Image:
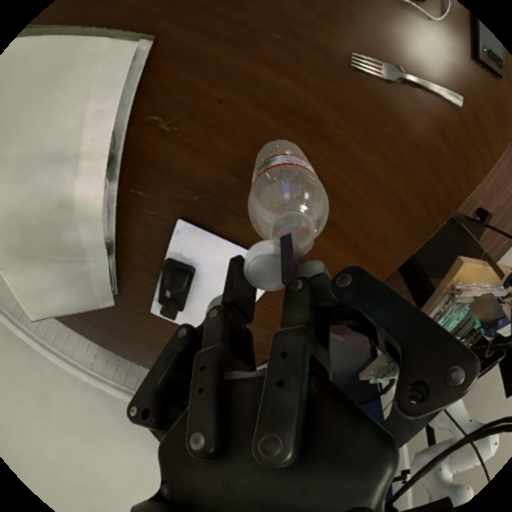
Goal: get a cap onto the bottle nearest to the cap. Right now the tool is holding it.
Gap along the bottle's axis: 0.80 cm
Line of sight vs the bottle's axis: 35°
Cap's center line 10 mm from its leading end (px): [268, 271]
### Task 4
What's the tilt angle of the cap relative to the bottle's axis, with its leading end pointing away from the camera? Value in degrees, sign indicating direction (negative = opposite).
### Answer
6
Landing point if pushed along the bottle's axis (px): [269, 253]
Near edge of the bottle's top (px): [293, 223]
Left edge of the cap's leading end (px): [245, 262]
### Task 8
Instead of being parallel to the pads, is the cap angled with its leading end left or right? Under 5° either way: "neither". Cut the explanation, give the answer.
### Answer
neither
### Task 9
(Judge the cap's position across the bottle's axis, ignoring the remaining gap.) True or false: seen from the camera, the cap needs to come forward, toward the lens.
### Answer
True
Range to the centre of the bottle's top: 13.4 cm
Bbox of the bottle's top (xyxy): [273, 223, 314, 258]
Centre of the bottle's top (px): [293, 241]
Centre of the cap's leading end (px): [269, 261]
